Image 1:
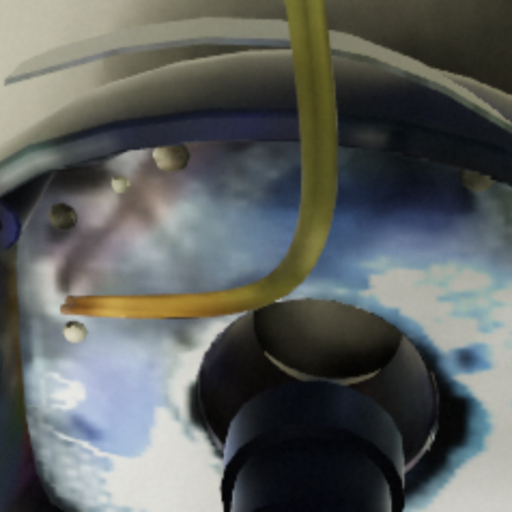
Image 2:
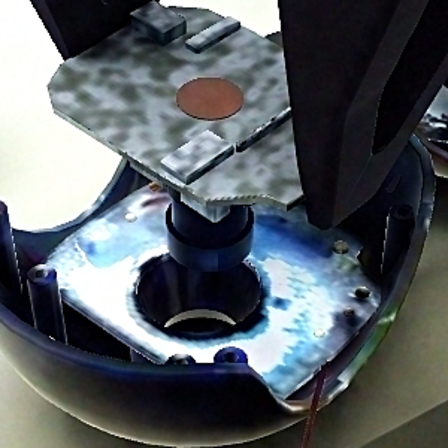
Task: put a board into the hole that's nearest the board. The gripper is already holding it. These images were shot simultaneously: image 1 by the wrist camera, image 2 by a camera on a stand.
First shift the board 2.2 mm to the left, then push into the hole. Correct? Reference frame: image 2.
Not yet. Swing the board's rear end 4 deg further from the camera, pivoting on its leading end. Then make that move, and slide it straight in.
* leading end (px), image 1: [314, 447]
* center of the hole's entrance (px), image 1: [316, 402]
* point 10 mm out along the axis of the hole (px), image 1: [306, 468]
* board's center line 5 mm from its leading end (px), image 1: [312, 485]
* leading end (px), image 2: [209, 242]
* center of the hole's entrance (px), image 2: [199, 287]
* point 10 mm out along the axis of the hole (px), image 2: [197, 247]
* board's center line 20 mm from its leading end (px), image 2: [209, 160]
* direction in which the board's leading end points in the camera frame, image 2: [-0.04, 0.68, 0.74]
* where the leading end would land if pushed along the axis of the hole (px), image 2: [210, 281]
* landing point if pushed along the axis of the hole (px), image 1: [323, 381]
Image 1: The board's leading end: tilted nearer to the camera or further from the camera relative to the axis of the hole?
nearer
